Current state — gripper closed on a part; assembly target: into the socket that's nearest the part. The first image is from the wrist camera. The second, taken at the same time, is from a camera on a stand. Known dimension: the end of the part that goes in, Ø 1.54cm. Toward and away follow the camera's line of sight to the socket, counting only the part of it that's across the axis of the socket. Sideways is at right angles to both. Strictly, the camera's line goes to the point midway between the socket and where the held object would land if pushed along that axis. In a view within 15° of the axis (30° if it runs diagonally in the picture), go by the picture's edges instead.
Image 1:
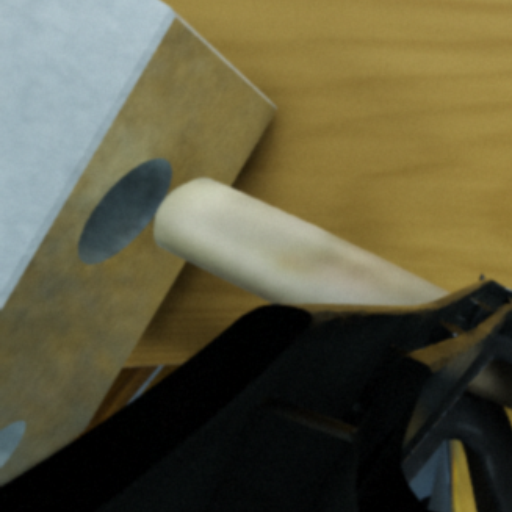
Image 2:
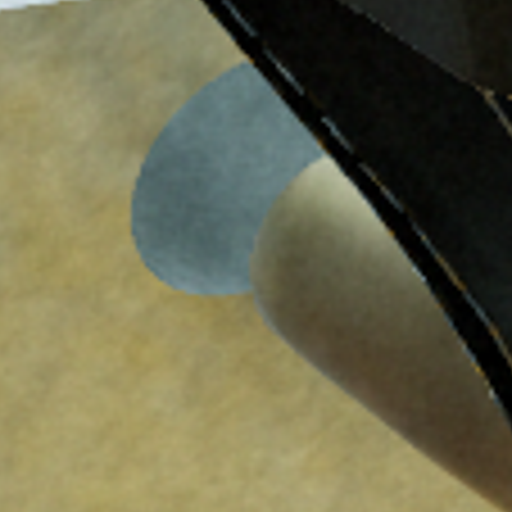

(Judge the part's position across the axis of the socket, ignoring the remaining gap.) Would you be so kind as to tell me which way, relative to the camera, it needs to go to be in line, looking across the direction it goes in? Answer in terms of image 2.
Toward the camera
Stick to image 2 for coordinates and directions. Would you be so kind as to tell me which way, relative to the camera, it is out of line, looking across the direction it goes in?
Away from the camera
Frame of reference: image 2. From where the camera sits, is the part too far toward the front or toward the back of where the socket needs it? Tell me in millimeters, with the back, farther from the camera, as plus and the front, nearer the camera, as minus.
+3.9 mm
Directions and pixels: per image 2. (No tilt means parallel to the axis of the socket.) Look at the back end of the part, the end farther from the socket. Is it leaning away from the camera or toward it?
Toward it
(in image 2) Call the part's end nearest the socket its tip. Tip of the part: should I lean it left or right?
Right.
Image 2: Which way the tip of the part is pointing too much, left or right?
It points too much to the left.
